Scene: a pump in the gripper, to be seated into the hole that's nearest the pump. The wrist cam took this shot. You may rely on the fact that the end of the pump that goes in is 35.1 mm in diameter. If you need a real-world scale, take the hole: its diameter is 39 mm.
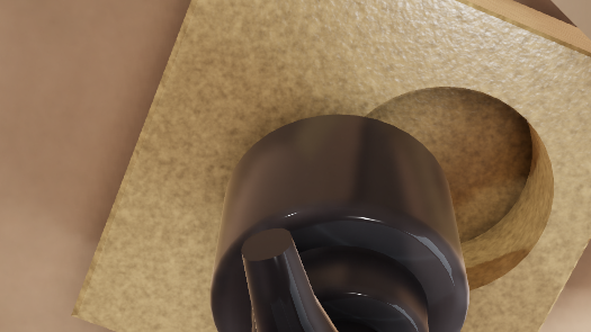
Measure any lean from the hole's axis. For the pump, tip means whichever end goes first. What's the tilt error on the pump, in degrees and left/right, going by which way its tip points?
2° right
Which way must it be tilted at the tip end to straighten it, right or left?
left
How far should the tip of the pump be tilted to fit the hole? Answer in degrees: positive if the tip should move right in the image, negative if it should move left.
-2°
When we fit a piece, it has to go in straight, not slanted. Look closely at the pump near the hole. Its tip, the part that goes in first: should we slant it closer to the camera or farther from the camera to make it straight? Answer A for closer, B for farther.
B
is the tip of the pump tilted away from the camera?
no
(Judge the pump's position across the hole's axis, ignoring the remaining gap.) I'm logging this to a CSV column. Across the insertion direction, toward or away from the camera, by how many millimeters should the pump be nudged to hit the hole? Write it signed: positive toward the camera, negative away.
-7.1
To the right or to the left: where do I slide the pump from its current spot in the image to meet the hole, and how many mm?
To the right, 17.0 mm
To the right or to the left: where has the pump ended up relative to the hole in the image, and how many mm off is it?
To the left, 17.0 mm
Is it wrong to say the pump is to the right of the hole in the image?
Yes
